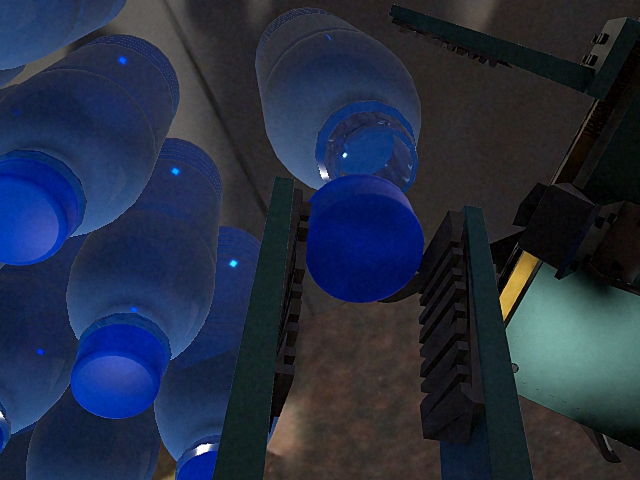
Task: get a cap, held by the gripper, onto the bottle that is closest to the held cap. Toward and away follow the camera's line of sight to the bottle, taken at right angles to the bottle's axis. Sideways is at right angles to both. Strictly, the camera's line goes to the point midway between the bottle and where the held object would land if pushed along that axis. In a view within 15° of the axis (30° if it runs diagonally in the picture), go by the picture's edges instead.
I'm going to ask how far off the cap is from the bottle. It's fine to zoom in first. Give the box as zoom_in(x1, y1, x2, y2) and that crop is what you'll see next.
zoom_in(190, 70, 450, 330)
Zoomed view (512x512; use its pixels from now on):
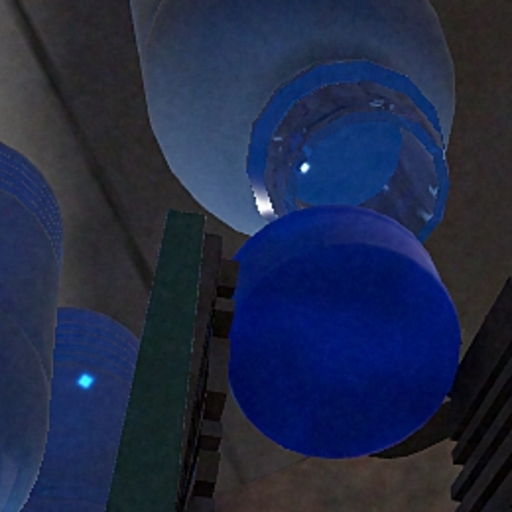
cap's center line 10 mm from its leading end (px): (341, 347)
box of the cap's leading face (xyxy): [214, 205, 440, 411]
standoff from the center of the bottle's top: 25.4 mm

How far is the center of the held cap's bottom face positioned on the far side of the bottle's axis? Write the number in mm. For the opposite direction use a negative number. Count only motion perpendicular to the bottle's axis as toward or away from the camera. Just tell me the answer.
1.7

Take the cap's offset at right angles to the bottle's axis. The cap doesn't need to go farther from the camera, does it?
No, it doesn't.
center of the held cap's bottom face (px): (328, 312)
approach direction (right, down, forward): [-0.12, -0.42, 0.90]

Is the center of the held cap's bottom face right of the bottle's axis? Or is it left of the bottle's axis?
left

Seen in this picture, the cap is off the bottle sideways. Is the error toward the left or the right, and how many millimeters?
Toward the left, 12.4 mm
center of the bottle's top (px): (368, 192)
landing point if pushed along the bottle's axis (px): (297, 242)
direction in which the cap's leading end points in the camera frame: [-0.11, -0.44, 0.89]
